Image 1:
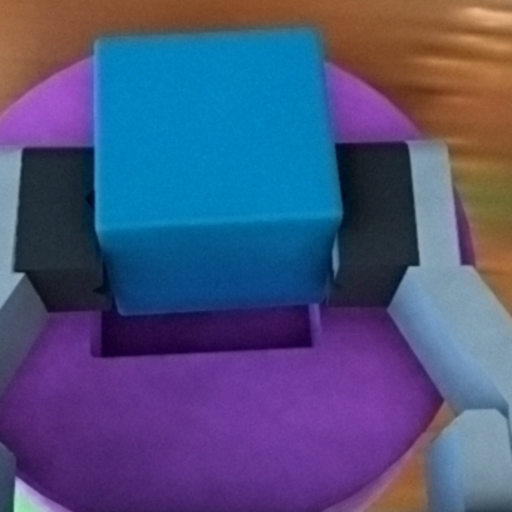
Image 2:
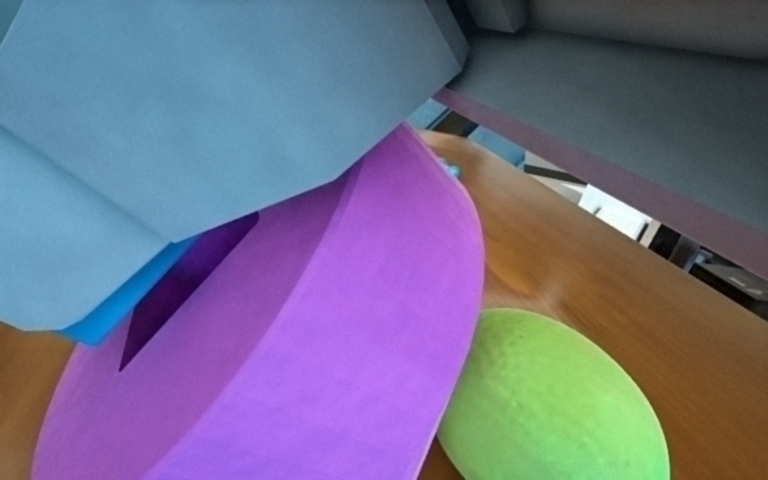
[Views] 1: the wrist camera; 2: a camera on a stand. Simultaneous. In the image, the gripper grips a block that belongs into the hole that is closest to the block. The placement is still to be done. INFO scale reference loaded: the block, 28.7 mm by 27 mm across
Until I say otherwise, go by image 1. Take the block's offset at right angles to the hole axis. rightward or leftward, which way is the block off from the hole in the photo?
rightward
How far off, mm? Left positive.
-2.1 mm
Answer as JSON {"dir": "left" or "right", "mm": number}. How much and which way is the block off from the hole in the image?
{"dir": "right", "mm": 2.1}
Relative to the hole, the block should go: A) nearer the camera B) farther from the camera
A
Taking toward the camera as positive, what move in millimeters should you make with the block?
2.9 mm
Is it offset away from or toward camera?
Away
